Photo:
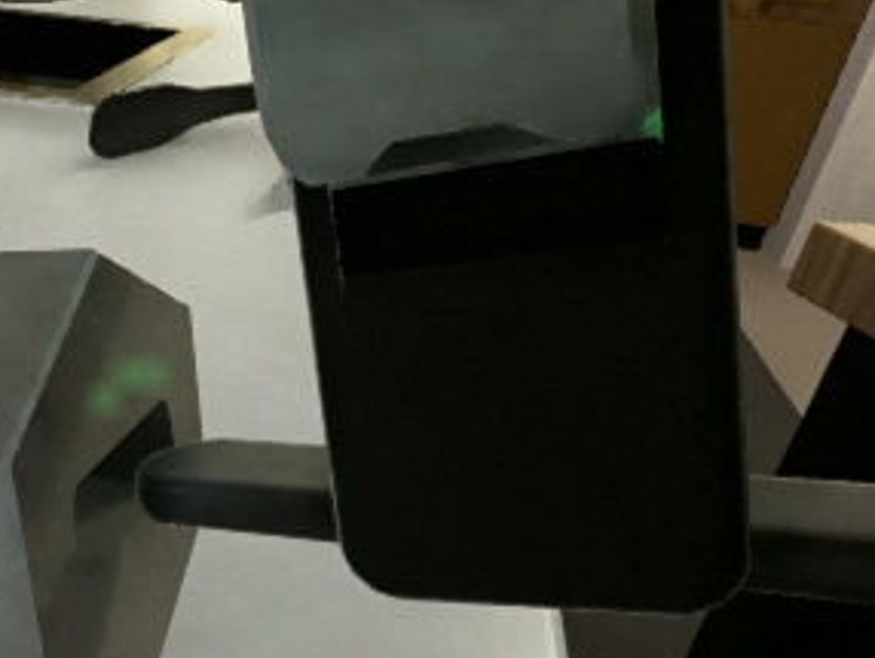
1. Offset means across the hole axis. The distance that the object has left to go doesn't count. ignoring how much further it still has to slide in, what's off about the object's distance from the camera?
it's too close
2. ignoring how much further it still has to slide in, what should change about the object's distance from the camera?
make it farther
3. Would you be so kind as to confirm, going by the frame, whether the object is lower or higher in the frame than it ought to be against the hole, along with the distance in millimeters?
Higher, 1.0 mm
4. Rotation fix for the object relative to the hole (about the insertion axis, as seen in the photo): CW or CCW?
CCW
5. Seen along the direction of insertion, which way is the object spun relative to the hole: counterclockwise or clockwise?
It's spun clockwise.
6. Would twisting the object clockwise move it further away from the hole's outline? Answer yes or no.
Yes
